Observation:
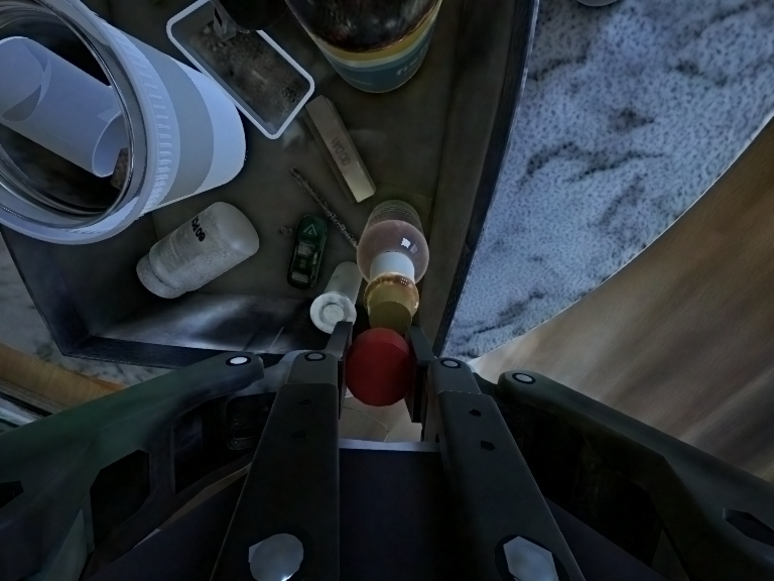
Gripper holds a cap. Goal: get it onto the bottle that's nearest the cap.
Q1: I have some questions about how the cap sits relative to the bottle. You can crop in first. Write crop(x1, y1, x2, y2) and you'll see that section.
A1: crop(280, 270, 430, 420)
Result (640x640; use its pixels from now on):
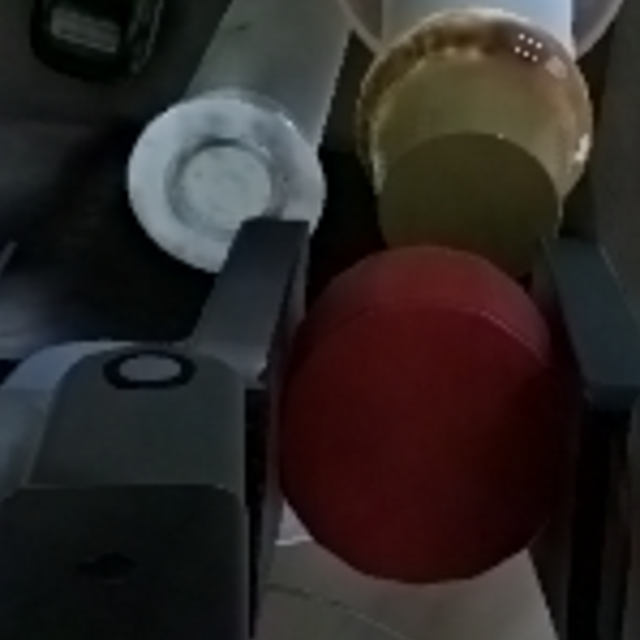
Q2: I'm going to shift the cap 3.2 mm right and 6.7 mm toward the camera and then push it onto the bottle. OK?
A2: No. Swing the cap's rear end 2.8° left and 12.9° away from the camera, pivoting on its leading end. Then make that move, and slide it straight on.
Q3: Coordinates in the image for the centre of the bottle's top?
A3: (468, 213)
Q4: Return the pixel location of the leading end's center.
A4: (423, 372)
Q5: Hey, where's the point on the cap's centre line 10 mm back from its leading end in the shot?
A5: (424, 422)
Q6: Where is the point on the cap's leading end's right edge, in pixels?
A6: (555, 379)
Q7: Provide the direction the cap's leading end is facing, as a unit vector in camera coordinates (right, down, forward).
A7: [-0.03, -0.20, 0.98]
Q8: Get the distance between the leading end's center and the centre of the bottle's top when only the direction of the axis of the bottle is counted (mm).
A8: 17.1
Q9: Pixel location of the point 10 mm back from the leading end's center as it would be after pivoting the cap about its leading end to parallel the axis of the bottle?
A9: (416, 445)
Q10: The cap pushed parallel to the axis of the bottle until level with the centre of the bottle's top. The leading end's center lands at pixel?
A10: (432, 269)
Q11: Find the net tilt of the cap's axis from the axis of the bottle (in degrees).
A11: 13.2
